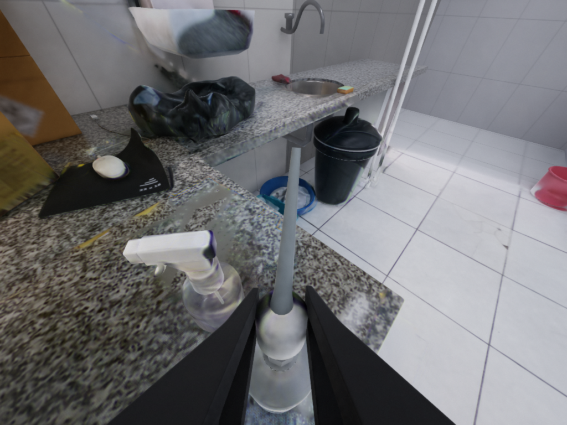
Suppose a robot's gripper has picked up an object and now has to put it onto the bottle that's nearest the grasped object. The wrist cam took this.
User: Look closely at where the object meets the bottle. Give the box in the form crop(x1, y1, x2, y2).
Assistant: crop(170, 220, 360, 410)
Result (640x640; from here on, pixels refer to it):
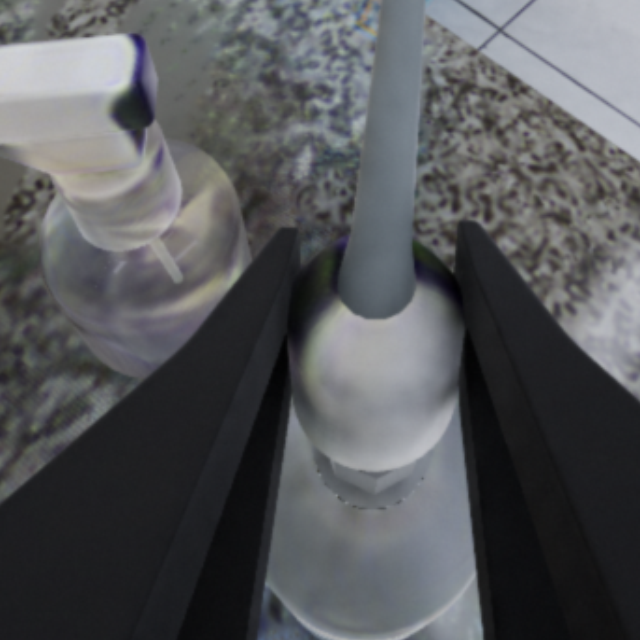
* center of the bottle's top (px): (375, 410)
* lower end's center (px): (374, 379)
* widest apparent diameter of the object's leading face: 167 px
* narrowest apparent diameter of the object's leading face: 164 px
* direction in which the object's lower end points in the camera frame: [-0.02, 0.86, 0.51]
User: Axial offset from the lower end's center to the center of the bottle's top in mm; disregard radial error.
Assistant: Can't tell exactly from nearly end-on: roughly 11 to 27 mm. A side view would settle it.
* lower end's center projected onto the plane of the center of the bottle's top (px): (370, 420)
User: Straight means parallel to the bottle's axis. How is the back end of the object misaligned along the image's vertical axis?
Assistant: Tilted up
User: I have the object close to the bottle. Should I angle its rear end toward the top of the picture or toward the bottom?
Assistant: Bottom
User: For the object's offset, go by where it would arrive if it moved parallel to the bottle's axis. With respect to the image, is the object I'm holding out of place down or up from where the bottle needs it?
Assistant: down
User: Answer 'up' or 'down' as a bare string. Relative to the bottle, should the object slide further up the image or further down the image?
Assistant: up
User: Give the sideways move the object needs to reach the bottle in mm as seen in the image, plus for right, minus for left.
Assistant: +0.8 mm
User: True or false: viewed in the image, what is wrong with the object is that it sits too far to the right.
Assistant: False
